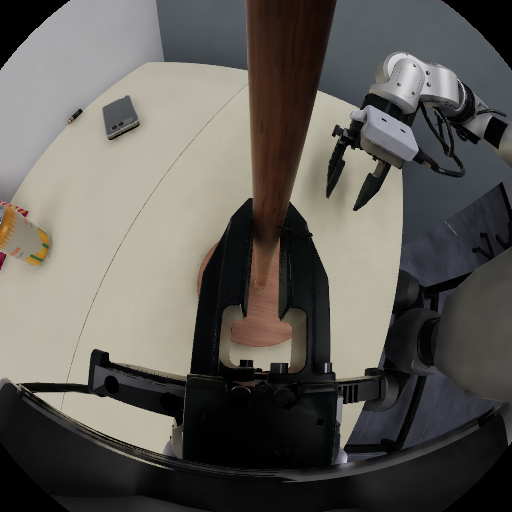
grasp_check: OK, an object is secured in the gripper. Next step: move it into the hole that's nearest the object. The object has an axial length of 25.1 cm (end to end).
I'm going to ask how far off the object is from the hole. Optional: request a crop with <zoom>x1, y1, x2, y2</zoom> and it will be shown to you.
<zoom>200, 230, 300, 330</zoom>
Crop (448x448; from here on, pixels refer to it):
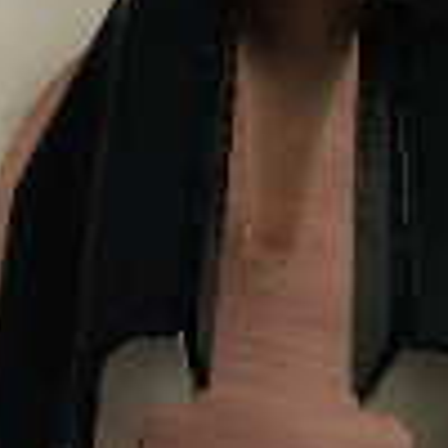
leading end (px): (275, 228)
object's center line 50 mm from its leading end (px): (280, 187)
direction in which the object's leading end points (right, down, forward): [0.01, 0.26, 0.96]
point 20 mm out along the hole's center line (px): (276, 227)
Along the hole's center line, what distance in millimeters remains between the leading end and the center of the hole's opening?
Hard to tell from nearly end-on: roughly 17 to 43 mm. A look from the side would help.
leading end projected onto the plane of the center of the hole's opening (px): (266, 243)
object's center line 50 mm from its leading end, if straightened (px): (307, 175)
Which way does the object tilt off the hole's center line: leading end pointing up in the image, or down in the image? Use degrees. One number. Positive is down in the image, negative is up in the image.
-3
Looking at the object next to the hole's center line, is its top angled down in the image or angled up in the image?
down
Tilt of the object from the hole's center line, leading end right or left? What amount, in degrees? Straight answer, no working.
right, 6°
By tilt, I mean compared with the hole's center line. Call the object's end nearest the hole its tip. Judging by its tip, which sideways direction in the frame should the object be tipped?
Left
